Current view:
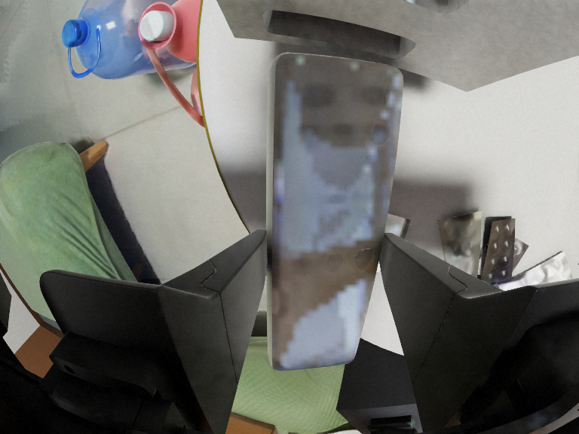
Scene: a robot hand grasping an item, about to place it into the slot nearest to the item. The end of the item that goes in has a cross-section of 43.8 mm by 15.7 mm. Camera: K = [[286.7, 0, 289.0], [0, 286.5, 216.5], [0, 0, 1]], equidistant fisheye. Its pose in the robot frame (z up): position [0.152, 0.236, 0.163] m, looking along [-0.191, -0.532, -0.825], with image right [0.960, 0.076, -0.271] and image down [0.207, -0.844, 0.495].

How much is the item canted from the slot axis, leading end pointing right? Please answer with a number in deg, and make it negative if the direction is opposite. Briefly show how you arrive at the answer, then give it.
Leading end at [338, 58]
50 mm back along its center line: [328, 203]
If it were straight, that would be at [311, 208]
The difference has a component of 16.2 px right
At about 2.96 px/mm, that's 16.2 / 2.96 = 5.5 mm
Its rear end leans asin(5.5 / 50) = 6° that way, so its leading end points left
Answer: -6
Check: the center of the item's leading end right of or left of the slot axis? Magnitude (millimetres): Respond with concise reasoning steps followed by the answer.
Leading end at [338, 58], slot at [338, 33]
Gap along the axis ≈ 4.4 mm
Pushed straight in, it lands at [340, 47]
Its miss has a component of 3.8 px right
Scale that way ≈ 3.23 px/mm
Offset = 3.8 / 3.23 = 1.2 mm
Answer: Right, 1.2 mm
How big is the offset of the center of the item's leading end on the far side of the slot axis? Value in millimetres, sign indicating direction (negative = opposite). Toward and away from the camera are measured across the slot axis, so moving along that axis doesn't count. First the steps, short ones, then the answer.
Leading end at [338, 58], slot at [338, 33]
Gap along the axis ≈ 4.4 mm
Pushed straight in, it lands at [340, 47]
Its miss has a component of 13.5 px farther from the camera
Scale that way ≈ 1.32 px/mm
Offset = 13.5 / 1.32 = 10.2 mm
Answer: 10.2
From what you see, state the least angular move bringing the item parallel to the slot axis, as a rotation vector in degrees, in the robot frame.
[-13, -2, -4]
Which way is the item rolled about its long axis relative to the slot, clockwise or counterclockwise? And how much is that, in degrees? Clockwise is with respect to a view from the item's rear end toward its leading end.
Clockwise, 11°
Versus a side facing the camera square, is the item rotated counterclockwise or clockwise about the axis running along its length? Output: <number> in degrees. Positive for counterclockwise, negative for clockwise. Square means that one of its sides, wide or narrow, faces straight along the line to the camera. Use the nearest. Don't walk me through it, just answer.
-18
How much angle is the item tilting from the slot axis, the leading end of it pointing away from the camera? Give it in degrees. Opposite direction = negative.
-13
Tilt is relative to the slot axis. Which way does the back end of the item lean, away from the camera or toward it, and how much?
Away from the camera, 13 degrees.
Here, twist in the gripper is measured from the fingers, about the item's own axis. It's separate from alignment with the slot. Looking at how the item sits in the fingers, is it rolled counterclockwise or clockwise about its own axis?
Clockwise
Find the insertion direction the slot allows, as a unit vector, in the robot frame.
[0.00, 0.93, -0.37]
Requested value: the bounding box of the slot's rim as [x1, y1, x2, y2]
[260, 8, 420, 60]
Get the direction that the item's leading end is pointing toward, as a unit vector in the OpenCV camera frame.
[0.04, -0.92, -0.39]
